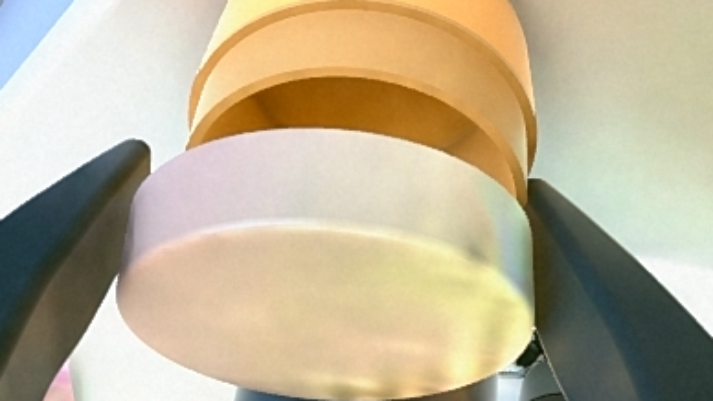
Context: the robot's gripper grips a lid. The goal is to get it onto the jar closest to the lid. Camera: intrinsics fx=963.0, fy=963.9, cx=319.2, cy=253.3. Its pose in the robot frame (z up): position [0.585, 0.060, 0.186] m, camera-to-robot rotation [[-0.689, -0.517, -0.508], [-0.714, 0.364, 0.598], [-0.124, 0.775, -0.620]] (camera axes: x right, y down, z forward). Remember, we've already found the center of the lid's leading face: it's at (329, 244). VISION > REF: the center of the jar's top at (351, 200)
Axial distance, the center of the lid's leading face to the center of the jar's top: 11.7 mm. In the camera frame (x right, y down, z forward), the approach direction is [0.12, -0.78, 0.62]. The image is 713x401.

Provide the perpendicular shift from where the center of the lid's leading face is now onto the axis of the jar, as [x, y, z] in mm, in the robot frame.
[-2.5, -1.5, 0.0]

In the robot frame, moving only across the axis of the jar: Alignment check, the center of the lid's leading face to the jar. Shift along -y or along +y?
-y

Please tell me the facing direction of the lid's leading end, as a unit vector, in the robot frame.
[0.17, -0.09, -0.98]

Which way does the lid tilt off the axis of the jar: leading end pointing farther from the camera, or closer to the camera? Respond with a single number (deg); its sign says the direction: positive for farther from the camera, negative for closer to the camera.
-10

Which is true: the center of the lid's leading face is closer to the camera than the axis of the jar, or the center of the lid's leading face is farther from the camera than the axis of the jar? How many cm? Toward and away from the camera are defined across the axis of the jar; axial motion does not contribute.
closer, 0.05 cm

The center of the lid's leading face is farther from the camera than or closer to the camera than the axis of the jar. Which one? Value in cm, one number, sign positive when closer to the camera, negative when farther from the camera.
0.05

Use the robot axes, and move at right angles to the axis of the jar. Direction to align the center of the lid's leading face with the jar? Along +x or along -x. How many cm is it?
-x, 0.25 cm

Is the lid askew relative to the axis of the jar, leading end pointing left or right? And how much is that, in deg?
left, 4°

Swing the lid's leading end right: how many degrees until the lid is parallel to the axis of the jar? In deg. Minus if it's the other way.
4

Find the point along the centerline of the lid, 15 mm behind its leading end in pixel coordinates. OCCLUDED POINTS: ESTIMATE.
(323, 319)

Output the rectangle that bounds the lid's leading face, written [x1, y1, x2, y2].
[131, 127, 531, 325]

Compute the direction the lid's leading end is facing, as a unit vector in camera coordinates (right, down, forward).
[0.07, -0.88, 0.47]

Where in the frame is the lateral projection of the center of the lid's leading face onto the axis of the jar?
(344, 248)

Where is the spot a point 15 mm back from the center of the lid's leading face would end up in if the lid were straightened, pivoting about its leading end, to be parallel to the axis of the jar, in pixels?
(319, 310)

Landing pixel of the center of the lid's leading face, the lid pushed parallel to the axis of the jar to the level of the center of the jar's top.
(336, 196)
